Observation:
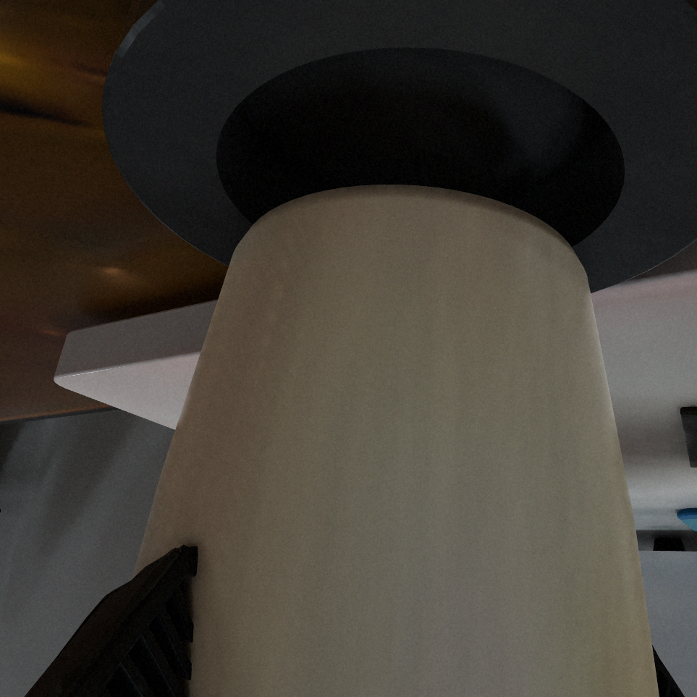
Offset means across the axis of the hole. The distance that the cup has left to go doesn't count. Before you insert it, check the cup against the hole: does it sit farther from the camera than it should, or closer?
Farther
